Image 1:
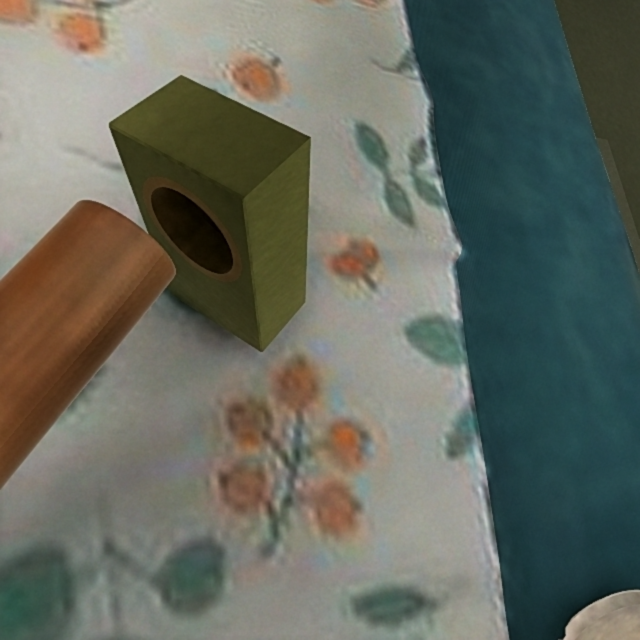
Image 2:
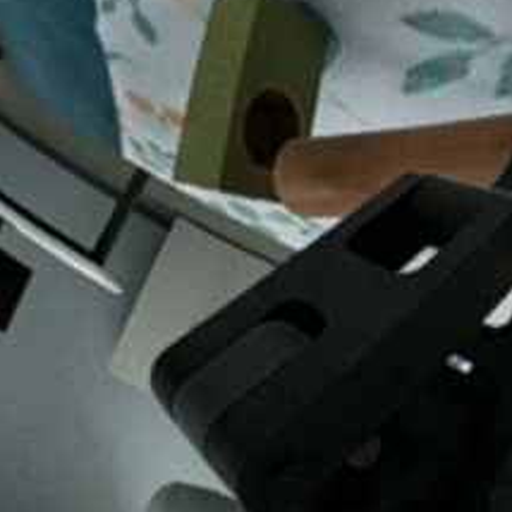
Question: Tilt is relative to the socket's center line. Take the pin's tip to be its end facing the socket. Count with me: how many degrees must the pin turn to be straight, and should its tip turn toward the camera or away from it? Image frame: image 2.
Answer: 4.6 degrees, toward the camera.
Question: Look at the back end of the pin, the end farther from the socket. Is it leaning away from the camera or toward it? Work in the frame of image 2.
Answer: Toward it
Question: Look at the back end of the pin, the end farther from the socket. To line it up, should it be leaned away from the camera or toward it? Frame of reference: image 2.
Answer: Away
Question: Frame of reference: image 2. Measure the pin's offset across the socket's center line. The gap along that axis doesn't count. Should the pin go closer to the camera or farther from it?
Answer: Farther
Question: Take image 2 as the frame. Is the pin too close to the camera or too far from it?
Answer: Too close
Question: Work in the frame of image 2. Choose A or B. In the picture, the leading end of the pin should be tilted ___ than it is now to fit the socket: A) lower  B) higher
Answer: B
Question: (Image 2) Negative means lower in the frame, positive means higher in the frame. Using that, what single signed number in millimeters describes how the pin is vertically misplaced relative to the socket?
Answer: -15.7 mm
